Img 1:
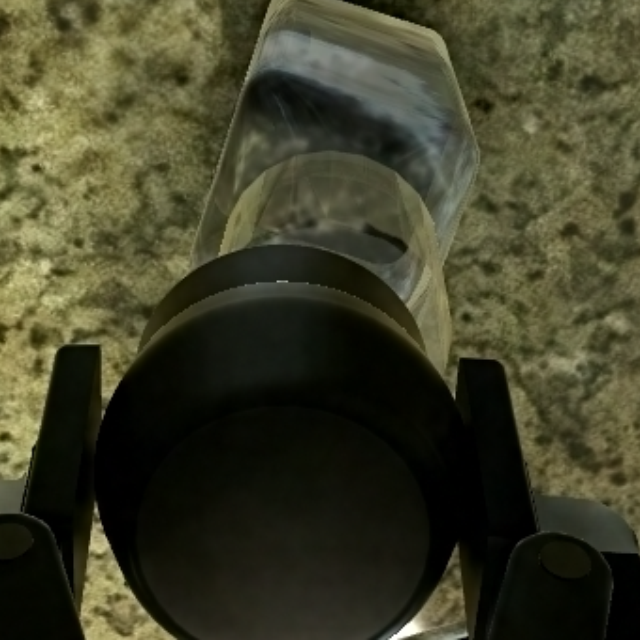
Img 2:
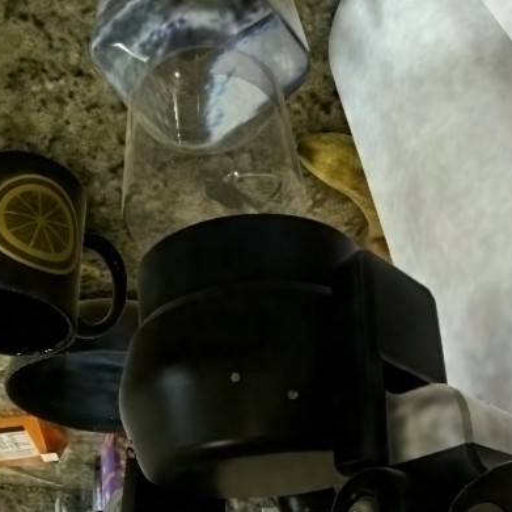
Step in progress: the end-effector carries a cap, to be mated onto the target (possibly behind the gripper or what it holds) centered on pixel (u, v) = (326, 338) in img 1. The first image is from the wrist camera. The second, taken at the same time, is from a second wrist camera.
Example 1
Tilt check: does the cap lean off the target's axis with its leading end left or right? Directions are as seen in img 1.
Left
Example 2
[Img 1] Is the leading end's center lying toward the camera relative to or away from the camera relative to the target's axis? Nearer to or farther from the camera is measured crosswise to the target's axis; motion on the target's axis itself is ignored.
Toward
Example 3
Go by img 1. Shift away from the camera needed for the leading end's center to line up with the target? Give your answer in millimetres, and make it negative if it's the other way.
1.8
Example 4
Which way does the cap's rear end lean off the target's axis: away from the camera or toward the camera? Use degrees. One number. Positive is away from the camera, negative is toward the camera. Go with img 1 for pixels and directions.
0
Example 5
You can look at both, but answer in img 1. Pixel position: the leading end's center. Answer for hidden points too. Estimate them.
(281, 380)
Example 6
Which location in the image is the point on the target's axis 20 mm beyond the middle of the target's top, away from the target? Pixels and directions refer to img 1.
(324, 393)
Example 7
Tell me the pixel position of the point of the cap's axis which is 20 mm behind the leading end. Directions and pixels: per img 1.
(282, 446)
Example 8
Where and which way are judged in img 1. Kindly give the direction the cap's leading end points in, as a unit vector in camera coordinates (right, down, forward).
[0.00, -0.27, 0.96]
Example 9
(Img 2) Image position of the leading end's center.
(250, 280)
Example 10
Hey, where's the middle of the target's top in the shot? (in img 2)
(215, 220)
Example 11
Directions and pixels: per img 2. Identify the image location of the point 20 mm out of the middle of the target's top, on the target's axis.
(222, 291)
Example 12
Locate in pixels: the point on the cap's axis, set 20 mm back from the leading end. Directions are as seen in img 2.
(259, 368)
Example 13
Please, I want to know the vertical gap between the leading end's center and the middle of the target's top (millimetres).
20.4 mm
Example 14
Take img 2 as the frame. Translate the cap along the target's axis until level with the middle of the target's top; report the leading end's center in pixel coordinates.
(240, 207)
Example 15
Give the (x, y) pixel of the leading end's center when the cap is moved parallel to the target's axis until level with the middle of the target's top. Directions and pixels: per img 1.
(287, 325)
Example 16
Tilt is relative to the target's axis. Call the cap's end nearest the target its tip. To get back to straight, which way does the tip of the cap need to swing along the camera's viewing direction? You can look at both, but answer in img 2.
Away from the camera
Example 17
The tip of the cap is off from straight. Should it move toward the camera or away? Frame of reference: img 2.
away
